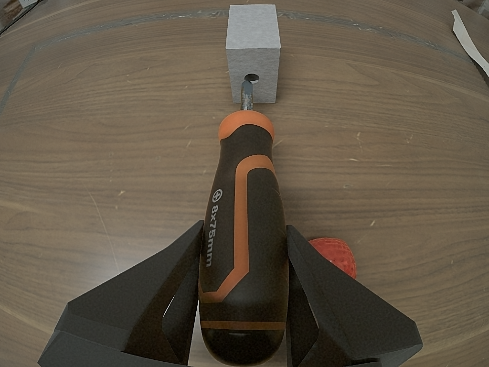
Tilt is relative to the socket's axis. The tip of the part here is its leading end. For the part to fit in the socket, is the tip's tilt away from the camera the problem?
Yes
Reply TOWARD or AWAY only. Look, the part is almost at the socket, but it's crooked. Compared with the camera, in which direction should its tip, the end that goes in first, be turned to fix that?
TOWARD
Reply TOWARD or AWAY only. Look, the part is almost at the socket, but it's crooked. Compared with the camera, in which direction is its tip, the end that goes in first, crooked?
AWAY
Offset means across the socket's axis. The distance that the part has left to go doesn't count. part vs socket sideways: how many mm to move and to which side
3.5 mm, right
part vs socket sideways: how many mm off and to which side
3.5 mm, left
